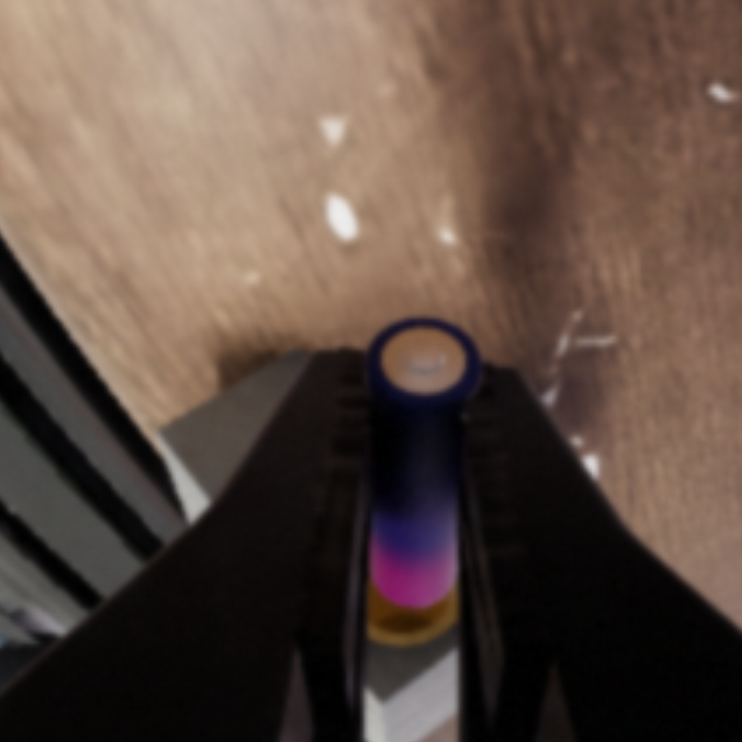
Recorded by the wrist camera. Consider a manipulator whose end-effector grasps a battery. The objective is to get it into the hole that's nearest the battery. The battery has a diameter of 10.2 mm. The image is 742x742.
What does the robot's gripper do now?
Move the battery 2 mm to the left and 2 mm away from the viewer. Then guide it straight in.
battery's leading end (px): x=413, y=571
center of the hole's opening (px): x=401, y=586
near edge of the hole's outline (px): x=402, y=633
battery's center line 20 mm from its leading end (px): x=417, y=492
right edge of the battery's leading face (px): x=456, y=571
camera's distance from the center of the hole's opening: 13.6 cm
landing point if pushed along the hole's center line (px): x=413, y=601
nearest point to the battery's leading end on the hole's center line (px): x=400, y=555
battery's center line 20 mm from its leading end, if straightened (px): x=413, y=494
